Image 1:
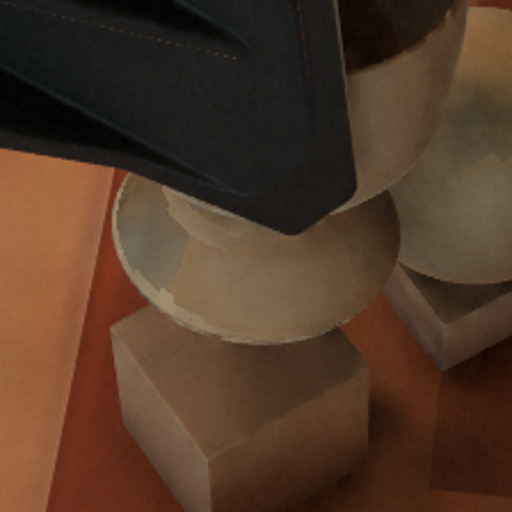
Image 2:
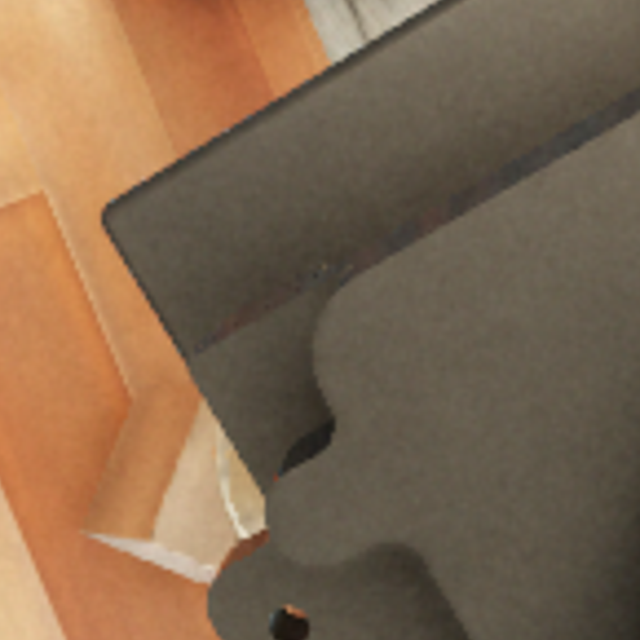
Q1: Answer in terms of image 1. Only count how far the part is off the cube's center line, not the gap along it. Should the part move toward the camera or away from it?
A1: toward
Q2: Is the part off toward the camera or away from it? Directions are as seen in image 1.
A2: away
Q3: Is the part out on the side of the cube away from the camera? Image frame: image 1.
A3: Yes
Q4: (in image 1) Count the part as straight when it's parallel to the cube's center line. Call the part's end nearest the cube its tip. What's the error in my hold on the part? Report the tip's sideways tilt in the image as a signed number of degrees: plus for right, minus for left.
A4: -5.4°
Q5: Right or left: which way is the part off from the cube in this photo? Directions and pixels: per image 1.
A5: It's off to the right.
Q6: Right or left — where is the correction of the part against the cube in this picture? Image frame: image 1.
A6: Left
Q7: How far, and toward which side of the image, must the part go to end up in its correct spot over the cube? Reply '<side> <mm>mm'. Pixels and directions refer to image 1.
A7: left 3mm
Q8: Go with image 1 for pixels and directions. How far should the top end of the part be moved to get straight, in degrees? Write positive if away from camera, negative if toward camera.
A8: -5.4°
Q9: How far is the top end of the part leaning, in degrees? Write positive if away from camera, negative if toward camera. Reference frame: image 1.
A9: +5.4°
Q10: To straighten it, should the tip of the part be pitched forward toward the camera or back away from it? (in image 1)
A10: The tip should be pitched back away from the camera.
